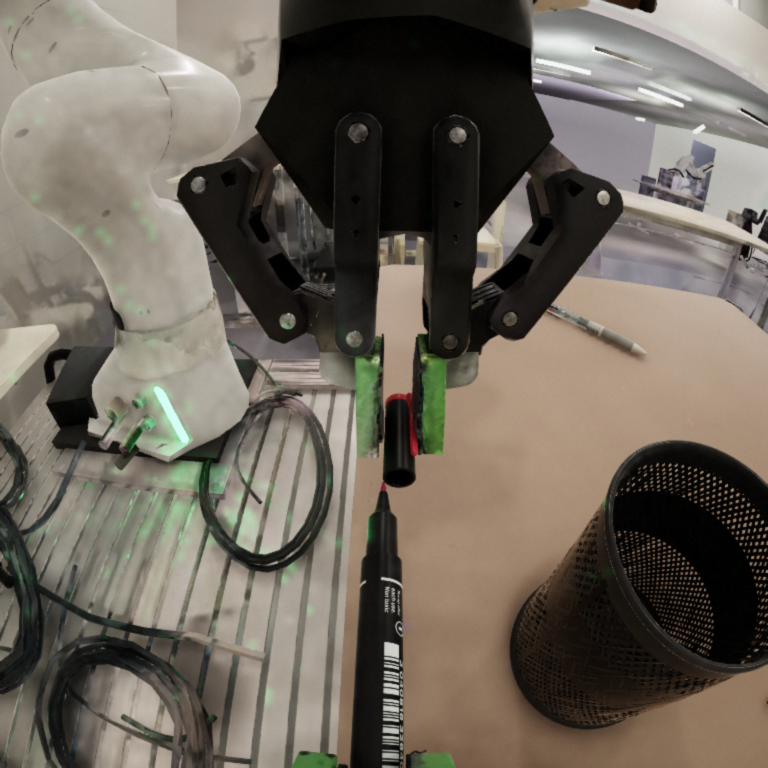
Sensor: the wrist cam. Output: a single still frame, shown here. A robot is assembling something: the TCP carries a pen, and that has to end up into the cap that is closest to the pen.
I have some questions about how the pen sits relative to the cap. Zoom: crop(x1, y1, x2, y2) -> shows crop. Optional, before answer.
crop(310, 420, 430, 540)
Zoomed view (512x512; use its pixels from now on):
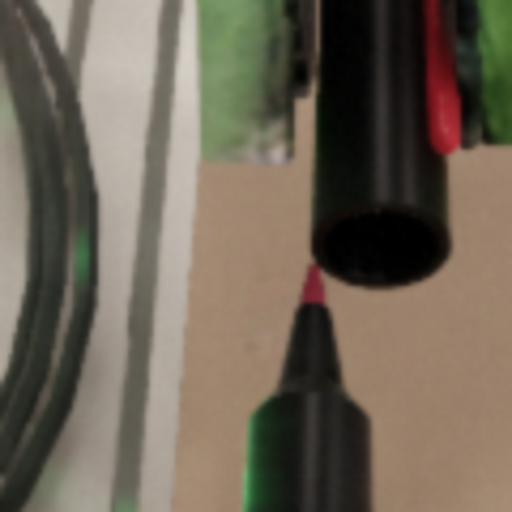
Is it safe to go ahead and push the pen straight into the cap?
No. Tilt the pen's tail end 7 deg away from the camera, pivoting on its leading end. Move the pen 5 mm right. Then push it straight in.
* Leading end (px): (314, 266)
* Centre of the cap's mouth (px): (380, 247)
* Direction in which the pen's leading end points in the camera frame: [0.01, -0.52, 0.86]
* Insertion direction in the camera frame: [0.02, -0.62, 0.79]
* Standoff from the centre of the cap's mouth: 2 mm
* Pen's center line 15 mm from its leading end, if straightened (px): (309, 434)
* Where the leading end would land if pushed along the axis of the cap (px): (314, 243)
